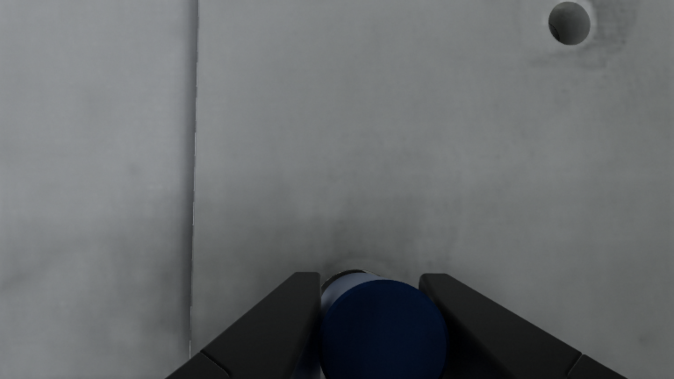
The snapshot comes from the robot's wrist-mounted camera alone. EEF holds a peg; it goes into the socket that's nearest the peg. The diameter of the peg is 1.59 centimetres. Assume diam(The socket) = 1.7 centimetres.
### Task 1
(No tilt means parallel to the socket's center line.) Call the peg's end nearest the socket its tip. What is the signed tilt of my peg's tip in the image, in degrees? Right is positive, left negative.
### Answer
7°
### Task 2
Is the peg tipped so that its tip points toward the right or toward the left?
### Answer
Its tip points toward the right.
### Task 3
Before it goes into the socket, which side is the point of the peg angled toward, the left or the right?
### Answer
It's angled toward the right.
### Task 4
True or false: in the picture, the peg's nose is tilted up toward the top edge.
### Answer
False
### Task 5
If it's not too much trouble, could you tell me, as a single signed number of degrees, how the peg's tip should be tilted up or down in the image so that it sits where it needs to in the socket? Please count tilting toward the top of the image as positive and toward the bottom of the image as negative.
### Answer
+2°
